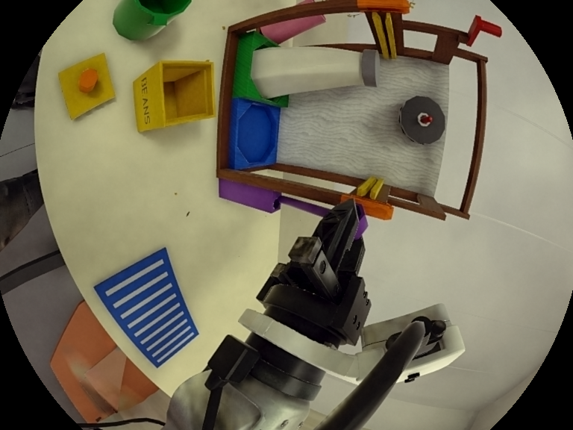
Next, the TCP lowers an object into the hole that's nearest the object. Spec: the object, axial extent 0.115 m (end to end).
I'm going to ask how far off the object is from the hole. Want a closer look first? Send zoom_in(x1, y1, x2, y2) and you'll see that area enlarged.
zoom_in(260, 150, 360, 250)
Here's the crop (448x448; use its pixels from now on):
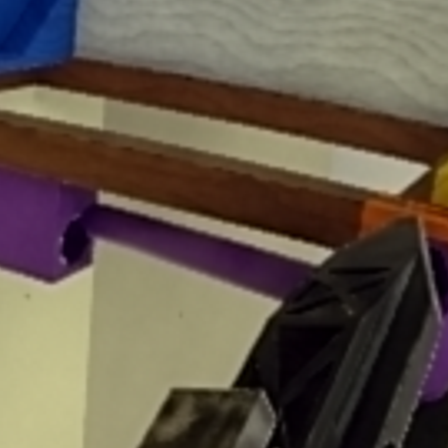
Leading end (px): (91, 217)
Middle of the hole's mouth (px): (76, 240)
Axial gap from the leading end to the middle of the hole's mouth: 0.0035 m
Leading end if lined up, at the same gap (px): (87, 243)
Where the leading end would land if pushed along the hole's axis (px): (80, 214)
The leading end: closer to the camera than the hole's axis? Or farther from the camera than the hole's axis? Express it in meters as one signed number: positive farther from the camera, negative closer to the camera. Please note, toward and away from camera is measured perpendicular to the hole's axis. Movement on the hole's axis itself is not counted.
-0.0016
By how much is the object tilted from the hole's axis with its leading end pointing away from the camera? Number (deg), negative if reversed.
27
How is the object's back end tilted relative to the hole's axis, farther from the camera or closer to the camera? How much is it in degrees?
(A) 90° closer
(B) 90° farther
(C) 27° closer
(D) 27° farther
C
